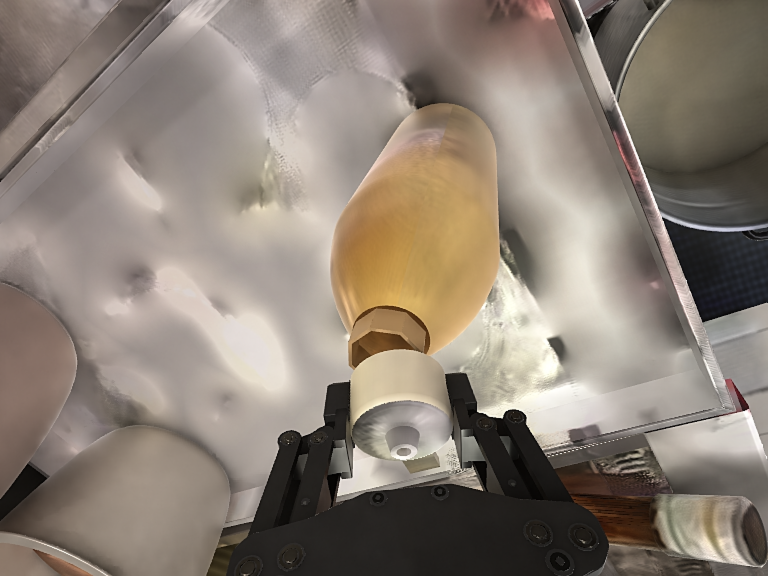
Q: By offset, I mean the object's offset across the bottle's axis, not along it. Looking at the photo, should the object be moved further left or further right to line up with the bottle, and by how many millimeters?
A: Further left, 7 mm
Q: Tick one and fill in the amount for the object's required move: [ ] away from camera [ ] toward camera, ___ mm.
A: Toward camera, 4 mm
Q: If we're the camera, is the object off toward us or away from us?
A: away from us
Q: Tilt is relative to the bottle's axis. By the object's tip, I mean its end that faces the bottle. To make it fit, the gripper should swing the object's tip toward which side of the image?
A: Right
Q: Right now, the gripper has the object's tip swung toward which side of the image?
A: Left
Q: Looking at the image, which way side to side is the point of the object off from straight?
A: Left
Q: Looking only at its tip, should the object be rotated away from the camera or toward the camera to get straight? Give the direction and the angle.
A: Away from the camera, 2°
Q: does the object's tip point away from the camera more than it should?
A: no
